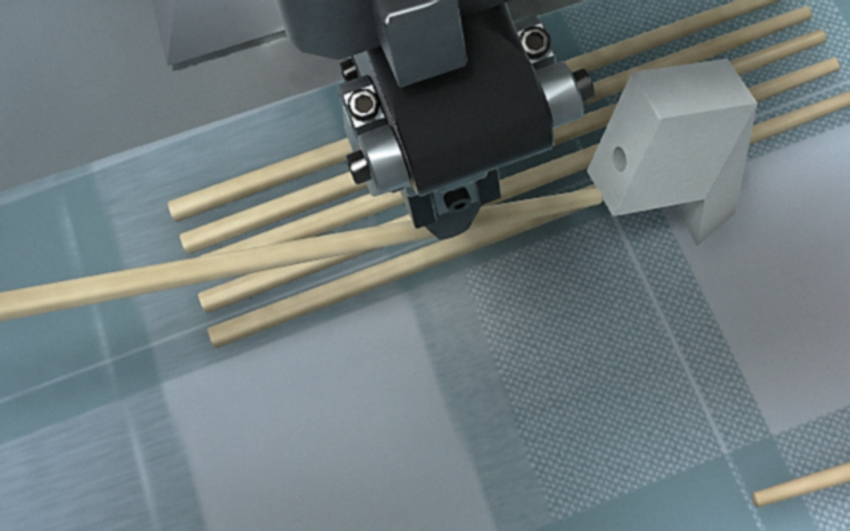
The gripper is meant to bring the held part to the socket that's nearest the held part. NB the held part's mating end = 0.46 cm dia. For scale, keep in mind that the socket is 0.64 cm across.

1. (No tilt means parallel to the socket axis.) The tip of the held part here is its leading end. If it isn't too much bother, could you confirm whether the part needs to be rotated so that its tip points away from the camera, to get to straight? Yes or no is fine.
Yes

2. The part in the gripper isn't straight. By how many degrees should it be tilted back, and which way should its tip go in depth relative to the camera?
1.5°, tip away from the camera

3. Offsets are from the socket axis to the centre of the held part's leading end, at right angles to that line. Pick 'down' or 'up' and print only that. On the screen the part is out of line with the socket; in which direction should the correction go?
up

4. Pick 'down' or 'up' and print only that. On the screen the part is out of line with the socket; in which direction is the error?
down
